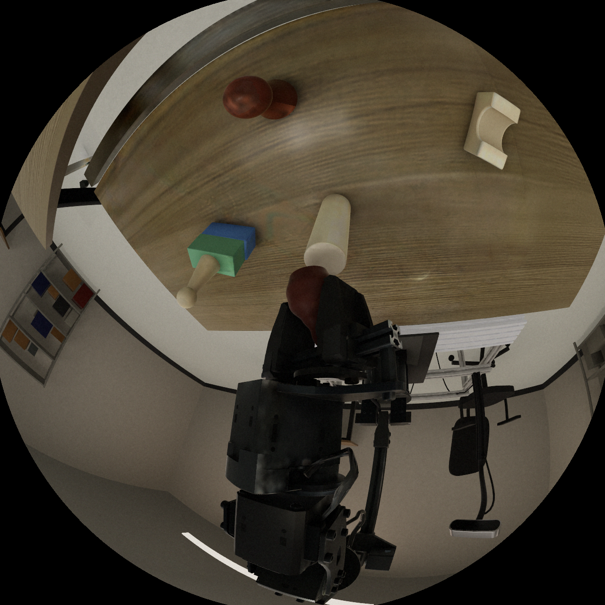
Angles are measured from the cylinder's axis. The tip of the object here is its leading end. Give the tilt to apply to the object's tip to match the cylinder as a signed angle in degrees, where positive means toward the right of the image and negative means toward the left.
+23°
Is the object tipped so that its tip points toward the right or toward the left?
Its tip points toward the left.
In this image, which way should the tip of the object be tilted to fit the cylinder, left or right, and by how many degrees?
Right, 23 degrees
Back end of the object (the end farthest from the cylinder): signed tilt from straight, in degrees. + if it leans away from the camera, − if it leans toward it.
15°
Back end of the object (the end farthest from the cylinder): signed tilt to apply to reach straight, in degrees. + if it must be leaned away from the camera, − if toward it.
-15°
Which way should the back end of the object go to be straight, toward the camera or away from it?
Toward the camera, by 15°.
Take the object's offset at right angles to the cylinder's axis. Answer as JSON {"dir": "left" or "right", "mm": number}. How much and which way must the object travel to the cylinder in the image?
{"dir": "right", "mm": 8.0}
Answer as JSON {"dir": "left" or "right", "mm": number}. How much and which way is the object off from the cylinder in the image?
{"dir": "left", "mm": 8.0}
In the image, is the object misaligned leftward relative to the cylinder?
Yes
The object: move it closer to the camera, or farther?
Closer
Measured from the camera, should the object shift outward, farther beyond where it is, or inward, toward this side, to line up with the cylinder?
Inward
